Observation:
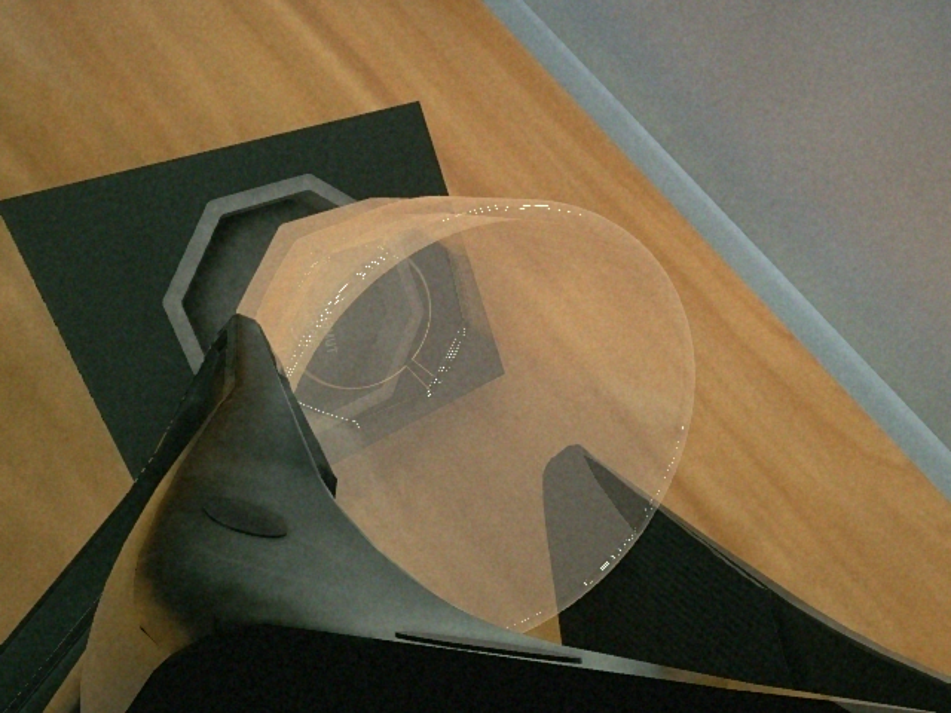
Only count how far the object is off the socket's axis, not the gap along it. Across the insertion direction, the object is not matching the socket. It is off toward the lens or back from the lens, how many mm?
Back from the lens, 7 mm.

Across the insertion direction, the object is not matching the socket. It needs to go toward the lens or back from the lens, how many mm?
Toward the lens, 7 mm.

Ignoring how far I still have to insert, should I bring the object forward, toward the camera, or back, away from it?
I should bring it forward.

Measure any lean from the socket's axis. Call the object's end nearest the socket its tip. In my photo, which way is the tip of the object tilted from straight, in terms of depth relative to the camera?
Away from the camera

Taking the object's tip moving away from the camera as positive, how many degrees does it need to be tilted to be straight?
-6°

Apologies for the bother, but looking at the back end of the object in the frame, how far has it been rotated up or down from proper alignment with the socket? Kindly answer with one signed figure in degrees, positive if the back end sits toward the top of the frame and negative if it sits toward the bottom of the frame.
-15°

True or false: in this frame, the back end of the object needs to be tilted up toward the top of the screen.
True

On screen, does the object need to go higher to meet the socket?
Yes
